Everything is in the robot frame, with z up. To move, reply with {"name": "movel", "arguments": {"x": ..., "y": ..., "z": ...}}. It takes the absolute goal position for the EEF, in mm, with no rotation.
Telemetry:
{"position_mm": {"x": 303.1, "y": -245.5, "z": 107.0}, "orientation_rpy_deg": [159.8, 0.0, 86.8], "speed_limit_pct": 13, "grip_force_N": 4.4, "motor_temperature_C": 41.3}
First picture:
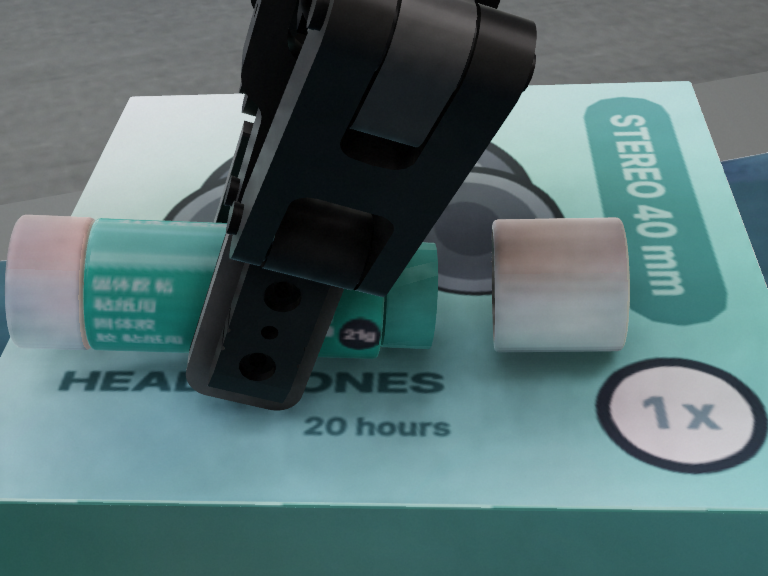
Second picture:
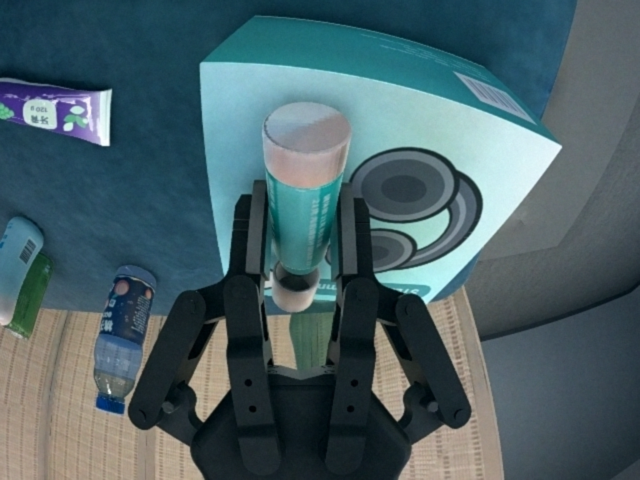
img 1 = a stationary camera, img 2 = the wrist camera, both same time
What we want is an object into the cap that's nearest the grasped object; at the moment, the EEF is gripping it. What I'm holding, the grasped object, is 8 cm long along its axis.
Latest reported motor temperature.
41.3 C

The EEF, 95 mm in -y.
{"name": "movel", "arguments": {"x": 303.1, "y": -340.5, "z": 107.0}}
